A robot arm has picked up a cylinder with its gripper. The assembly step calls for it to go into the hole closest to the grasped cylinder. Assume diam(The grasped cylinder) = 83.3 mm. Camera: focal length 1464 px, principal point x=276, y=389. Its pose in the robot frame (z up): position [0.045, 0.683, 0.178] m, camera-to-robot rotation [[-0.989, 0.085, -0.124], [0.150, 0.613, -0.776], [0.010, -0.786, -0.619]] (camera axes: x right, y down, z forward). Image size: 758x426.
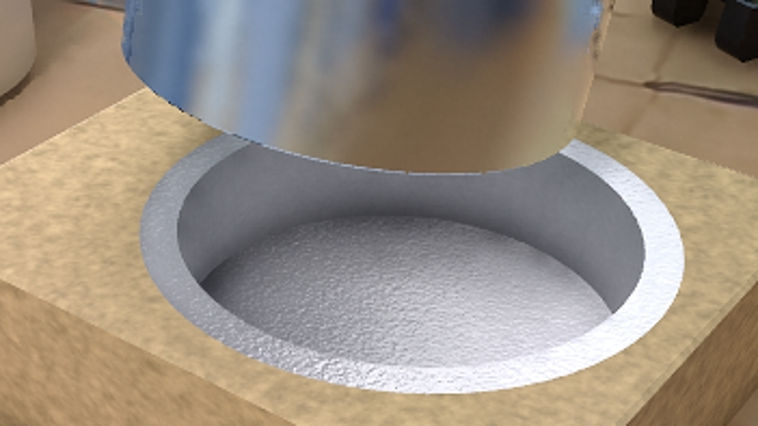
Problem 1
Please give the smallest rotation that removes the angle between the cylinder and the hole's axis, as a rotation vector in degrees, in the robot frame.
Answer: [-4, 9, 0]

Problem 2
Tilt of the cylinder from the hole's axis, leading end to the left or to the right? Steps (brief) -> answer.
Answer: Leading end at x=351, y=74
10 mm back along its center line: x=362, y=20
If it were straight, that would be at x=353, y=22
The difference has a component of 7.9 px to the right
At about 5.66 px/mm, that's 7.9 / 5.66 = 1.4 mm
Its top leans asin(1.4 / 10) = 8° that way, so its leading end points to the left
=> left

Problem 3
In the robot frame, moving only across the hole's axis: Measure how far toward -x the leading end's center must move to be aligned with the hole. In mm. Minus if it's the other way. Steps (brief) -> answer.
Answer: Move to the right ≈ 12.1 mm, along [-0.97, 0.23, 0.00]
Move further from the camera ≈ -13.8 mm, along [-0.23, -0.97, 0.00]
x: 12.1 × -0.97 + -13.8 × -0.23 = -8.6 mm
=> 8.6

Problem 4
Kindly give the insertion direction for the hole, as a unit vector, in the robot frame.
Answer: [0.00, 0.00, -1.00]

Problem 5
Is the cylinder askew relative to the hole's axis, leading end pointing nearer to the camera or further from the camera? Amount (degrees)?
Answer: 6° nearer

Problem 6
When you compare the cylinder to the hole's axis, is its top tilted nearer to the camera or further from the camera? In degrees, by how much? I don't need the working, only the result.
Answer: 6° further

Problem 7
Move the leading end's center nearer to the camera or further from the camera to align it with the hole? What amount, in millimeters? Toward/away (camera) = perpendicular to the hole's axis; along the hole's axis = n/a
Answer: 13.8 mm nearer

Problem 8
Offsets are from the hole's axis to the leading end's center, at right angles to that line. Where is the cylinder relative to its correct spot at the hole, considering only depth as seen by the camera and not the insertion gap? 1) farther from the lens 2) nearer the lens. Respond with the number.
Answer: 1

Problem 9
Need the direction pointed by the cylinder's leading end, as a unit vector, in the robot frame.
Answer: [0.16, 0.07, -0.98]

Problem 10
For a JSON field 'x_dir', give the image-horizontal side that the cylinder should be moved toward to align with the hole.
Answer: right

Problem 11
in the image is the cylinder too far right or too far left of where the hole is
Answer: too far left

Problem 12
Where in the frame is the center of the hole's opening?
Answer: x=409, y=226

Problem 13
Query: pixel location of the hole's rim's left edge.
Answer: x=178, y=213

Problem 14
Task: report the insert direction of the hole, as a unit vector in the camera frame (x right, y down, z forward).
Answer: [-0.01, 0.79, 0.62]

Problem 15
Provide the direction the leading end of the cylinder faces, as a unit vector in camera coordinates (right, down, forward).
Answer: [-0.16, 0.83, 0.54]

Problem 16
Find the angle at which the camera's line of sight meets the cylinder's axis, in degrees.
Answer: 70

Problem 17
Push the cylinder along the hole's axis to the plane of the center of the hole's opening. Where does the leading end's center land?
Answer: x=346, y=184
